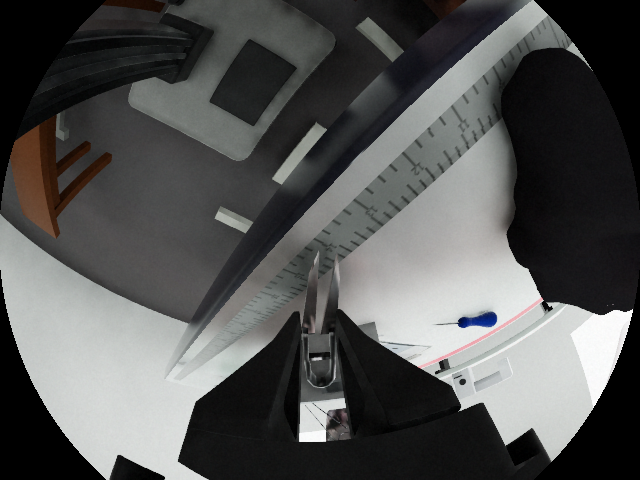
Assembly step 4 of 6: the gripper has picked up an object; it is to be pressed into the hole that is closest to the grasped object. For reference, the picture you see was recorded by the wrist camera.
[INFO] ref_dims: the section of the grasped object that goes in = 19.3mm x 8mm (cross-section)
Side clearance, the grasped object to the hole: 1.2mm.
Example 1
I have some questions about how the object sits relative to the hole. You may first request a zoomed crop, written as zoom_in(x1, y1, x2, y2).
zoom_in(240, 290, 380, 430)
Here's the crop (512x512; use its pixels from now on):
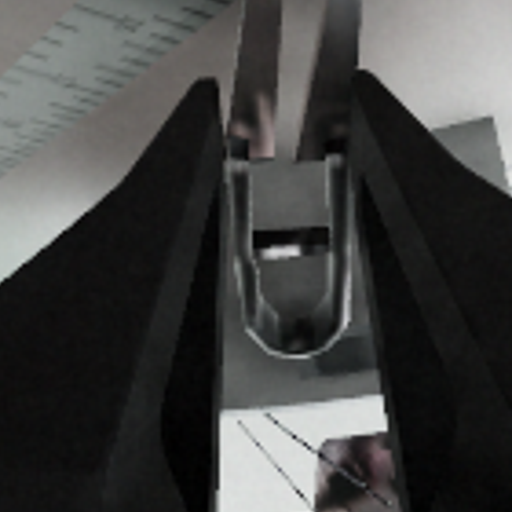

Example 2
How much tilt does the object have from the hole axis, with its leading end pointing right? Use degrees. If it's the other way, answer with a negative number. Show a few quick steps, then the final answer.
Leading end at (296, 341)
50 mm back along its center line: (296, 203)
If it were straight, that would be at (209, 307)
The difference has a component of 75.1 px right
At about 6.17 px/mm, that's 75.1 / 6.17 = 12.2 mm
Its back end leans asin(12.2 / 50) = 14° that way, so its leading end points left
Final answer: -14

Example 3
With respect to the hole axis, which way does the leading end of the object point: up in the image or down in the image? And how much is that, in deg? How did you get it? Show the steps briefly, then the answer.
Leading end at (296, 341)
50 mm back along its center line: (296, 203)
If it were straight, that would be at (209, 307)
The difference has a component of 108.1 px up in the image
At about 6.02 px/mm, that's 108.1 / 6.02 = 18.0 mm
Its back end leans asin(18.0 / 50) = 21° that way, so its leading end points down in the image
Final answer: 21° down

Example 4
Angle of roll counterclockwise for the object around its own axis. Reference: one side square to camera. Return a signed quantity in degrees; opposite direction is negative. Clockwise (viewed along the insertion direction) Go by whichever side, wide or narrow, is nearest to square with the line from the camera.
3

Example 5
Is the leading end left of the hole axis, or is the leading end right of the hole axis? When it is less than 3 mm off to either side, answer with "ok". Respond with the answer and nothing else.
Left

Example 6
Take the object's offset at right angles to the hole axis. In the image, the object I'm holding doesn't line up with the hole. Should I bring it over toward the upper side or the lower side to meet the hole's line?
lower

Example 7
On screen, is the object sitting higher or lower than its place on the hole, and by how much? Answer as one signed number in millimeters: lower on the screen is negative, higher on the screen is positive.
+1.8 mm

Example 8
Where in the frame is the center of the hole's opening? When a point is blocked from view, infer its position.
(347, 350)

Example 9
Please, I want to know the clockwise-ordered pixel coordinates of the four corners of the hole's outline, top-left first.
(294, 334), (395, 319), (402, 365), (299, 379)

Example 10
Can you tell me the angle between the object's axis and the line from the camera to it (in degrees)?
27

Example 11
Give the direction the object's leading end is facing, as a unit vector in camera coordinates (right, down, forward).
[0.00, 0.90, 0.43]

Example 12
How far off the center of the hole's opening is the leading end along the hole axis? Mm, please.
Can't tell exactly from nearly end-on: probably 0 to 19 mm. A look from the side would settle it.

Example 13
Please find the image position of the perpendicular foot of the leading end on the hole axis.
(343, 348)

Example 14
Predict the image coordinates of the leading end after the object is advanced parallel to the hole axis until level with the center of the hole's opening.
(301, 344)
